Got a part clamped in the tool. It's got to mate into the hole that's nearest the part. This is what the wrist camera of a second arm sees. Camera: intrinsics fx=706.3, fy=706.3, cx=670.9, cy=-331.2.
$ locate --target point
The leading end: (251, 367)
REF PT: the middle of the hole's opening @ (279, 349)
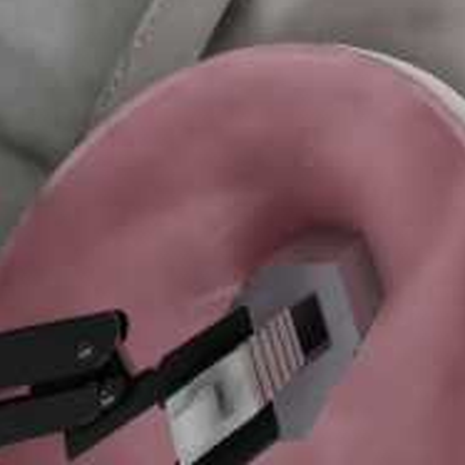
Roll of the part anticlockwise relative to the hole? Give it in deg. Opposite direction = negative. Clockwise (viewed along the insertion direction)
1.4

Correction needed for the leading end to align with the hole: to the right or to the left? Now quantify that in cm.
0.29 cm right

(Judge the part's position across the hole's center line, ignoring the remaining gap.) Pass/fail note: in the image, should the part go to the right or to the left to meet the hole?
To the right

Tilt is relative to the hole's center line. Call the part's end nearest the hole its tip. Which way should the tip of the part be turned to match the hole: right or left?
Left

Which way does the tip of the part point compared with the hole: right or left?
Right

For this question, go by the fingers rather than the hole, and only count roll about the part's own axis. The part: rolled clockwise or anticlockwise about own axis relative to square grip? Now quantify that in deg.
1.4 degrees anticlockwise

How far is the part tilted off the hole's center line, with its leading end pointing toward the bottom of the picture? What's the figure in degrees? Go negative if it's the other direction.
-1.4

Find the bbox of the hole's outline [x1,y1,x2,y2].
[225, 290, 332, 414]

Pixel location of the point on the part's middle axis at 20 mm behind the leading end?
(224, 394)

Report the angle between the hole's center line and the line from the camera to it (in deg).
11.4

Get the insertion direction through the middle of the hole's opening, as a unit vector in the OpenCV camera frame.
[-0.26, 0.54, 0.80]

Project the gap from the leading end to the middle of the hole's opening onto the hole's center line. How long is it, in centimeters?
Unclear from nearly end-on: about 0.00 to 2.40 cm. A look from the side would help.

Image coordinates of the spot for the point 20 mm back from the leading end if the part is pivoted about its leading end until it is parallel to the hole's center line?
(231, 390)
